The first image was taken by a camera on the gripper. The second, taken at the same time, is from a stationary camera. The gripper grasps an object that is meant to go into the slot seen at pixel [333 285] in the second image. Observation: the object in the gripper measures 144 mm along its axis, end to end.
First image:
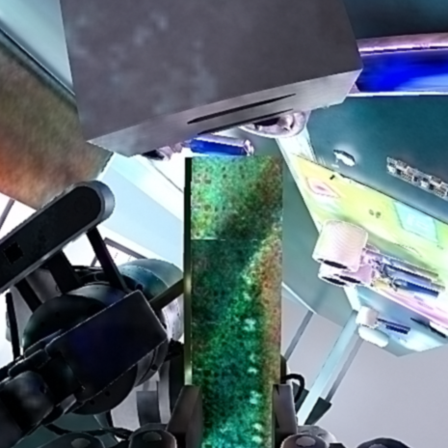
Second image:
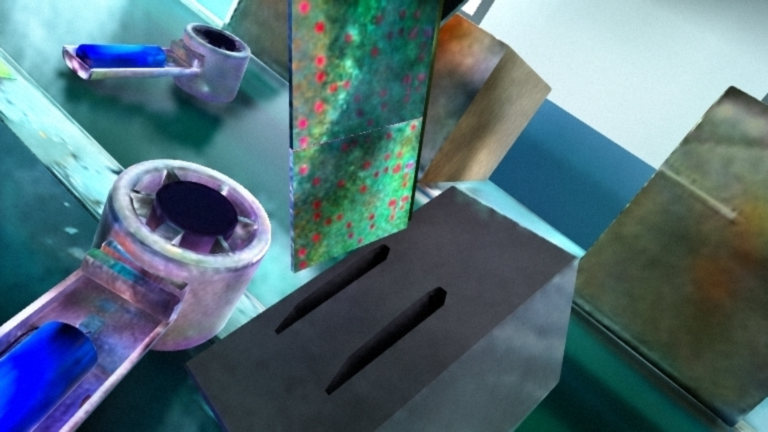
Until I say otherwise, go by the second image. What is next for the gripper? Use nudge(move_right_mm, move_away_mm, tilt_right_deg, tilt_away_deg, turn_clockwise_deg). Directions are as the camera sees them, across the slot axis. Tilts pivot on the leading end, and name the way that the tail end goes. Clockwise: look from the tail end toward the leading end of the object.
nudge(-7.3, -0.3, -14, -4, 0)
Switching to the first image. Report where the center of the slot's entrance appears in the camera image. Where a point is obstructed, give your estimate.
(244, 121)
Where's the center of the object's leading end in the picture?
(233, 156)
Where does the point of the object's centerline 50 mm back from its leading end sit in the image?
(232, 303)
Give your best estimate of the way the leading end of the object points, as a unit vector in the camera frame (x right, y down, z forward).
[0.01, -1.00, -0.05]
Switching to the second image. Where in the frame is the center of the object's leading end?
(354, 242)
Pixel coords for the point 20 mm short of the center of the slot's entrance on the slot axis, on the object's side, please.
(315, 224)
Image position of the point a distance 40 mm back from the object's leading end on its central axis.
(367, 69)
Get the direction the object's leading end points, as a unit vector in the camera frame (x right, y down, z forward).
[-0.09, 0.82, 0.57]
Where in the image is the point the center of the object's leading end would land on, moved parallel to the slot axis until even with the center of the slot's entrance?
(362, 276)
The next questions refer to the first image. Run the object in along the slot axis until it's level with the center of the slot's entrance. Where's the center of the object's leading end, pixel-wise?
(225, 125)
